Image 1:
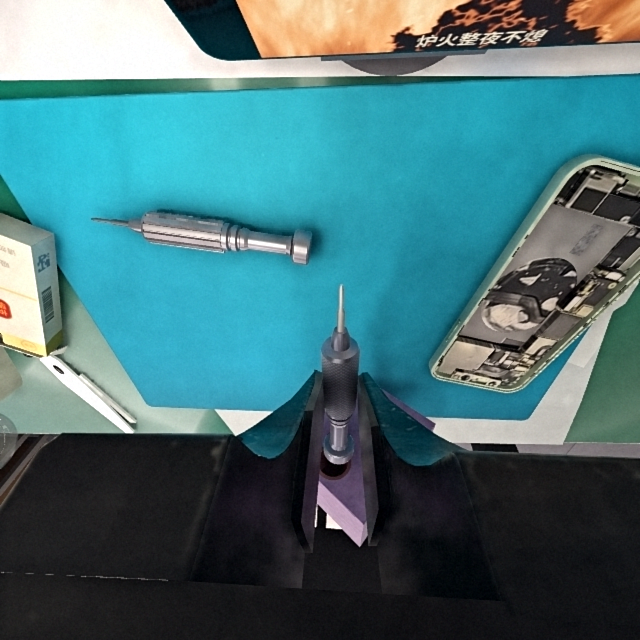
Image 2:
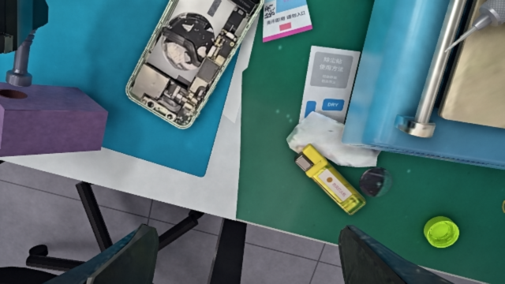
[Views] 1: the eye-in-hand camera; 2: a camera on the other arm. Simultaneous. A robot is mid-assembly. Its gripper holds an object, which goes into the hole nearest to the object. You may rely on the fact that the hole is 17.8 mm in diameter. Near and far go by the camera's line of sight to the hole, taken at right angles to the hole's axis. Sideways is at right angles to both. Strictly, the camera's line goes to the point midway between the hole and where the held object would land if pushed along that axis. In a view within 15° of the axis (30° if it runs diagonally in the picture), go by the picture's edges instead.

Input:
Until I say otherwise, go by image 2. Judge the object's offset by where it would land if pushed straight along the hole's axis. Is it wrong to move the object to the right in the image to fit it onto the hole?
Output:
Yes
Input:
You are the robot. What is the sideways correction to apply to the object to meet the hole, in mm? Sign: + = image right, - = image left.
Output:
-3.8 mm
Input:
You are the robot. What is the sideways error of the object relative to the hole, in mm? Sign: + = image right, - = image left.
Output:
+3.8 mm
